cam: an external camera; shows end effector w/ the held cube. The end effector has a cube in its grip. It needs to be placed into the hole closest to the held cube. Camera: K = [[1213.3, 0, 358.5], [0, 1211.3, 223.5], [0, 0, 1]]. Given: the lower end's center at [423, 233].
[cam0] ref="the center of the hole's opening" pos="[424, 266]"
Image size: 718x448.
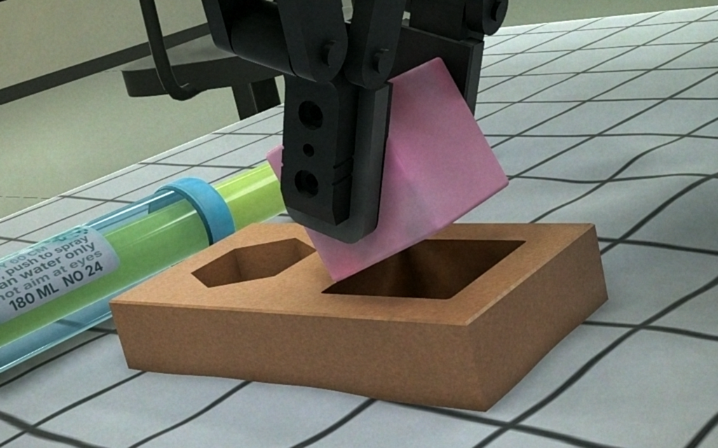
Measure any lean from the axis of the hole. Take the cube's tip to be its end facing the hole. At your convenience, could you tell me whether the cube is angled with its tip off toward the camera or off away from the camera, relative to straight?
Toward

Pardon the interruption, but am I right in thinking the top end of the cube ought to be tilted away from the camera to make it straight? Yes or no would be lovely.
No

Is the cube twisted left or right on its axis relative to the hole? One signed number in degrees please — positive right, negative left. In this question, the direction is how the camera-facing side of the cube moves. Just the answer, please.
2

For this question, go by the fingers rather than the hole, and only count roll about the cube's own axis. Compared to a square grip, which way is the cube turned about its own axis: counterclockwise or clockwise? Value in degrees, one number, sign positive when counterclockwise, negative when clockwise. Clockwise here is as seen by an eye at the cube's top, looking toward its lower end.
0

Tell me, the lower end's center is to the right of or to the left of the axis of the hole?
right
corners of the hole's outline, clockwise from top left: [318, 293], [403, 238], [529, 240], [449, 299]
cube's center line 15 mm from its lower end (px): [391, 177]
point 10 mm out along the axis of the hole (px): [415, 227]
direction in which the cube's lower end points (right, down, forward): [0.49, 0.87, 0.03]
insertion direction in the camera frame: [0.22, 0.94, 0.27]
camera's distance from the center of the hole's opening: 28.8 cm
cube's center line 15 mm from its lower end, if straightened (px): [409, 173]
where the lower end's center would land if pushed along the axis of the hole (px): [430, 266]
